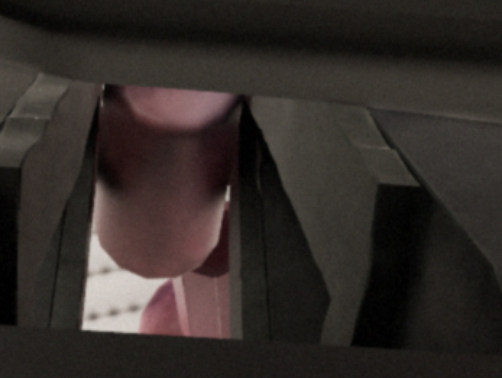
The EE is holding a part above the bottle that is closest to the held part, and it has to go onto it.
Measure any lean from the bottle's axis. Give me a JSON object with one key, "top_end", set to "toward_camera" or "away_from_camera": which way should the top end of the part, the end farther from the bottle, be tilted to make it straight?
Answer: {"top_end": "away_from_camera"}
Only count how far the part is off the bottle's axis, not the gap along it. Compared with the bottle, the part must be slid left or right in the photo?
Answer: Right
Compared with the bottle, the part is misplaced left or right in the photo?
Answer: Left
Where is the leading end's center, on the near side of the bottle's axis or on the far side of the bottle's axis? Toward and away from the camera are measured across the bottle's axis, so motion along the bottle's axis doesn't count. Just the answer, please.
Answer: Near side
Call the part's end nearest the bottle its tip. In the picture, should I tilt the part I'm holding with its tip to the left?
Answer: No
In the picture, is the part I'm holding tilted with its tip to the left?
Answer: Yes
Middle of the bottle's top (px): [211, 236]
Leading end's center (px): [157, 222]
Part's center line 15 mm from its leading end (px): [164, 161]
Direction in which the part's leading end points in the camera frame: [-0.07, 0.54, 0.84]
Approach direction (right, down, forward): [0.07, 0.56, 0.83]
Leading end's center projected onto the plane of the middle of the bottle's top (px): [163, 257]
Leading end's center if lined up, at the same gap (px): [208, 200]
